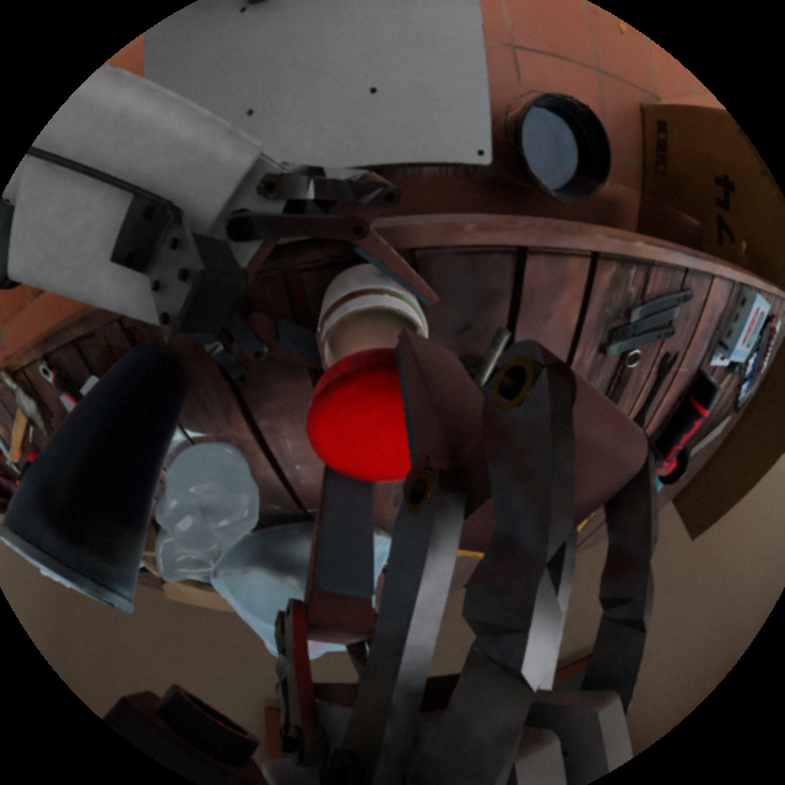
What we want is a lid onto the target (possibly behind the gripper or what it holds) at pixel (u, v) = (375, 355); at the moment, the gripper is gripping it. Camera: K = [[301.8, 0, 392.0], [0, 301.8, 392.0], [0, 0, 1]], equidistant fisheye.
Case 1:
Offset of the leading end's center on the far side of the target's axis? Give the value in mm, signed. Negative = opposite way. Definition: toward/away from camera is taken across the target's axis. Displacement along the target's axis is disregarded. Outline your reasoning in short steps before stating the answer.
Leading end at [383, 412], target at [375, 355]
Gap along the axis ≈ 34.2 mm
Pushed straight on, it lands at [376, 362]
Its miss has a component of 7.7 px farther from the camera
Scale that way ≈ 1.76 px/mm
Offset = 7.7 / 1.76 = 4.4 mm
Final answer: 4.4

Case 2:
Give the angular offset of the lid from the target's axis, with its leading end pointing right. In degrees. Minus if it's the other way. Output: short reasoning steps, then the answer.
Leading end at [383, 412]
10 mm back along its center line: [384, 429]
If it were straight, that would be at [385, 431]
The difference has a component of 1.2 px left
At about 2.75 px/mm, that's 1.2 / 2.75 = 0.4 mm
Its back end leans asin(0.4 / 10) = 2° that way, so its leading end points right
Final answer: 2
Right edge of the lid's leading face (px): [453, 404]
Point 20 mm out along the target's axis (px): [378, 381]
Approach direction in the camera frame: [-0.12, -0.64, 0.76]
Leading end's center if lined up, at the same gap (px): [381, 404]
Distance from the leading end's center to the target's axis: 4.4 mm
